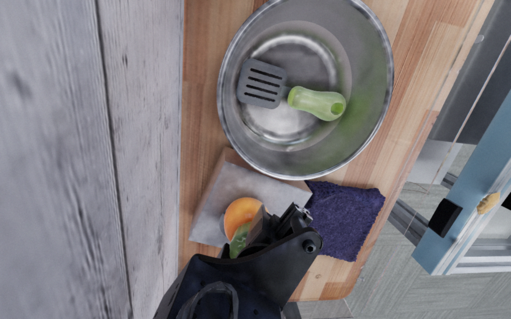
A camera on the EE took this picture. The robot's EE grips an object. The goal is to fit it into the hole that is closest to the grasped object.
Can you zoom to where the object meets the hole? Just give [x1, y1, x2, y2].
[200, 170, 310, 280]
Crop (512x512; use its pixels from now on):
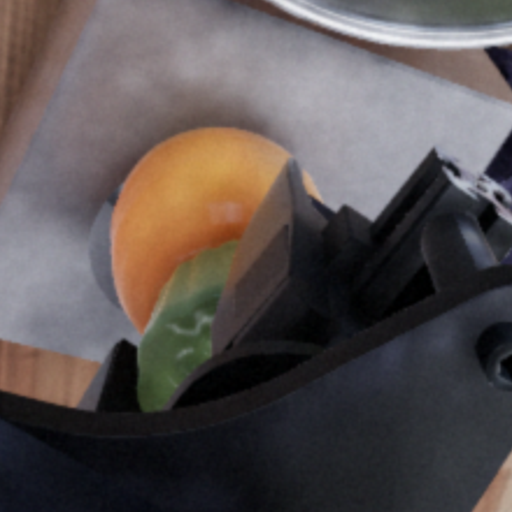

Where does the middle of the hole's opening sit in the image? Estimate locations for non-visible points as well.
[203, 245]

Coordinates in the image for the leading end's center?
[214, 211]

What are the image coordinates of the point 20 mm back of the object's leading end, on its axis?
[226, 274]

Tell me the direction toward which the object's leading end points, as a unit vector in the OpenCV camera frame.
[-0.14, -0.29, 0.95]

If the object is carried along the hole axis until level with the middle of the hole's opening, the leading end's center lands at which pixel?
[213, 204]

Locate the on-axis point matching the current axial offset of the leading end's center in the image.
[204, 252]

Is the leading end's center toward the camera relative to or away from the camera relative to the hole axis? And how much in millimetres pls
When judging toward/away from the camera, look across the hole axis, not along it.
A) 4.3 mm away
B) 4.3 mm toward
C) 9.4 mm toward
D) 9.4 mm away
C

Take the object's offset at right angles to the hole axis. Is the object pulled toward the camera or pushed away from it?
pulled

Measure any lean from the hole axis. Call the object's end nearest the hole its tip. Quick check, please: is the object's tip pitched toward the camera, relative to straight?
No

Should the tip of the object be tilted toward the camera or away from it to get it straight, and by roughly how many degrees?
Toward the camera, 8°

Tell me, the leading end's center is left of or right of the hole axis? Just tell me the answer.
Right

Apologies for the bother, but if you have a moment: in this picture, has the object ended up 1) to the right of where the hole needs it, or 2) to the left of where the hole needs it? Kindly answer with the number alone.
1
